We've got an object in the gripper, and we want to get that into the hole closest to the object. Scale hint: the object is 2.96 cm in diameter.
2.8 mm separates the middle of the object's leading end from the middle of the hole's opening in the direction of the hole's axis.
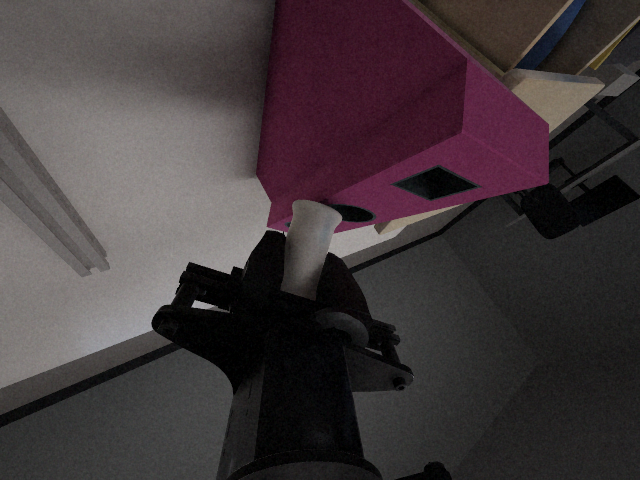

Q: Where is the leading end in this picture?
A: (317, 210)
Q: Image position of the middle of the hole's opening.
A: (347, 214)
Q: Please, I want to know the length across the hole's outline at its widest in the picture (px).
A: 51 px
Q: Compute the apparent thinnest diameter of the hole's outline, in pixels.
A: 15 px
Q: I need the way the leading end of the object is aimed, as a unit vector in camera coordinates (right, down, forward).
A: [0.29, -0.94, 0.19]
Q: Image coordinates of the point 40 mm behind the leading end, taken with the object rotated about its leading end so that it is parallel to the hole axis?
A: (305, 279)
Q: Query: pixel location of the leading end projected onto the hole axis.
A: (347, 218)
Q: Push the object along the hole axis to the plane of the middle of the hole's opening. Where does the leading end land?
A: (318, 205)
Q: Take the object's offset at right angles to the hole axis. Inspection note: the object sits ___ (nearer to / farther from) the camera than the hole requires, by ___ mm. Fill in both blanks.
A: Nearer to, 6.9 mm
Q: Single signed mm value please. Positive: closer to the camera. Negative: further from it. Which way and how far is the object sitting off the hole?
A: 6.9
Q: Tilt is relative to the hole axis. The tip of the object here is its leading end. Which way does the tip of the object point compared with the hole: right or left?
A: Right
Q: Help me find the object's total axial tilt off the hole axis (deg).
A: 7°
